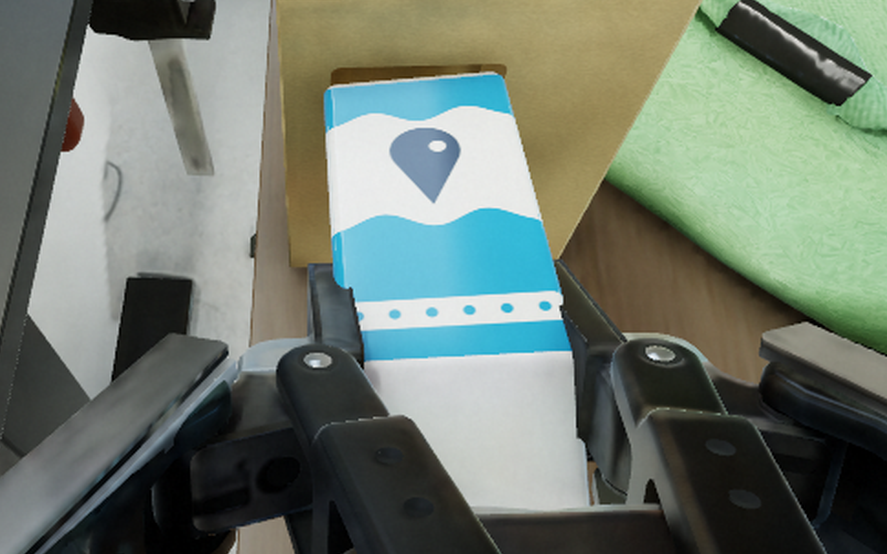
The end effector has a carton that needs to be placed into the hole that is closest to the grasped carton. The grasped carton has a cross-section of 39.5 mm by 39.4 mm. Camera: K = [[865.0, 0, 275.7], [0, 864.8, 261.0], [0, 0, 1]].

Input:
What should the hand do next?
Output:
Tilt the carton's back end 2° to the left and 15° away from the viewer, pivoting on its leading end. Turn it 5° clockwise, as seen from its back end. Move the carton 5 mm away from the viewer. Then slide it straight in.
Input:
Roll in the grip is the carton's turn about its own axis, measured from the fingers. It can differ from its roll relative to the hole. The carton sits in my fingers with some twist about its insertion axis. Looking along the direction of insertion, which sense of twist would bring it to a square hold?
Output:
Clockwise
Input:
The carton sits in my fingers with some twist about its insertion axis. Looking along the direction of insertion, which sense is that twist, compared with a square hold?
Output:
Counterclockwise
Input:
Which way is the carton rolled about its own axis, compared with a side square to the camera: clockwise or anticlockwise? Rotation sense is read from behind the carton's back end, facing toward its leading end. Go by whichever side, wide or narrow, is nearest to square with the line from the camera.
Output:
clockwise
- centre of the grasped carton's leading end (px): (411, 141)
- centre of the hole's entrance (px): (411, 119)
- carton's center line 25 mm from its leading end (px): (422, 217)
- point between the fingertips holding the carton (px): (430, 302)
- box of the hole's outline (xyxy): [328, 63, 509, 166]
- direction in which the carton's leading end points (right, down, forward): [0.01, -0.75, 0.67]
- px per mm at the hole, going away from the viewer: 2.4
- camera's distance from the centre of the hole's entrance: 21.8 cm
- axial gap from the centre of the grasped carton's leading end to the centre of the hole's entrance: 10 mm
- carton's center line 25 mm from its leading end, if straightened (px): (420, 234)
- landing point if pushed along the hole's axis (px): (408, 108)
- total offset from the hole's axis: 5 mm
